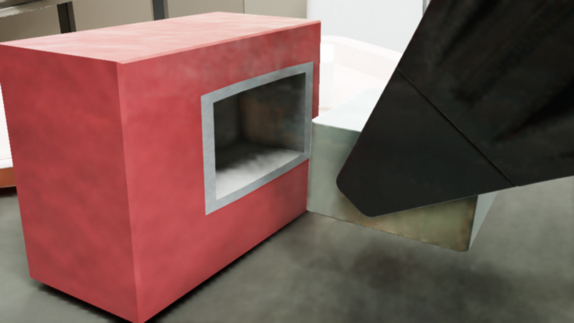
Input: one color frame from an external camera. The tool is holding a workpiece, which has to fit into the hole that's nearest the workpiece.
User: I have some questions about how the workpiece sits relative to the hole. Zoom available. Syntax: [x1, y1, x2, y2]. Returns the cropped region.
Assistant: [150, 20, 400, 270]
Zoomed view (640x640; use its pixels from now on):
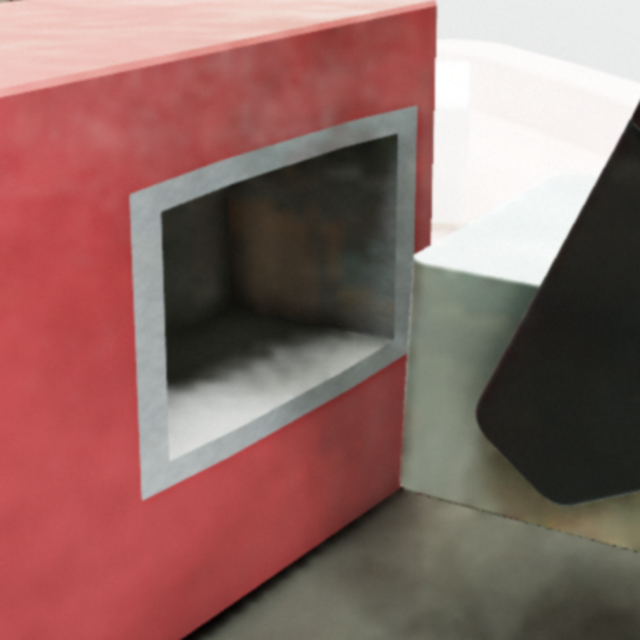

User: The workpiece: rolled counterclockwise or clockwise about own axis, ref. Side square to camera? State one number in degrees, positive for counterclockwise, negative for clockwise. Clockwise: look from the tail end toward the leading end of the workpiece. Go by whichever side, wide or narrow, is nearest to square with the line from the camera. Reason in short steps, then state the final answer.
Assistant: Across its leading end, its midline runs from [475, 416] to [492, 209]
Square to the camera, that would run from [461, 423] to [506, 207]
So it's rolled about 21° counterclockwise
So: +21

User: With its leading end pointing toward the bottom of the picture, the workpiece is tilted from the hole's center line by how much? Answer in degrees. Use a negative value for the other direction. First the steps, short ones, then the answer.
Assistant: Leading end at [483, 315]
10 mm back along its center line: [581, 336]
If it were straight, that would be at [578, 334]
The difference has a component of 1.4 px toward the bottom of the picture
At about 10.67 px/mm, that's 1.4 / 10.67 = 0.1 mm
Its tail end leans asin(0.1 / 10) = 1° that way, so its leading end points toward the top of the picture
So: -1

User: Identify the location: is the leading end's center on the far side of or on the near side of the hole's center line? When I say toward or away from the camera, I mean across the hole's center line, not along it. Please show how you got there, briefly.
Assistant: Leading end at [483, 315], hole at [292, 284]
Gap along the axis ≈ 16.8 mm
Pushed straight in, it lands at [337, 287]
Its miss has a component of 44.2 px to the far side
Scale that way ≈ 5.24 px/mm
Offset = 44.2 / 5.24 = 8.4 mm
So: far side

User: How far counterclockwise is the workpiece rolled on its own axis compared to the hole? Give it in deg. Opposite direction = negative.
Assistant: 0

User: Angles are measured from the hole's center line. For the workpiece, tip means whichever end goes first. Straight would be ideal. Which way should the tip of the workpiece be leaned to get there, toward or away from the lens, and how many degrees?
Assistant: Away from the lens, 5°

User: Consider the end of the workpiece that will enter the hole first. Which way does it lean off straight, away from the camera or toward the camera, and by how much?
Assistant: Toward the camera, 5°
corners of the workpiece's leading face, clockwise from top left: [406, 258], [562, 168], [543, 359], [392, 487]
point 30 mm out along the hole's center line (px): [575, 339]
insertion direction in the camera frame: [-0.85, -0.19, 0.50]
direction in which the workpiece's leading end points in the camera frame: [-0.89, -0.20, 0.41]
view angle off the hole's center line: 58°
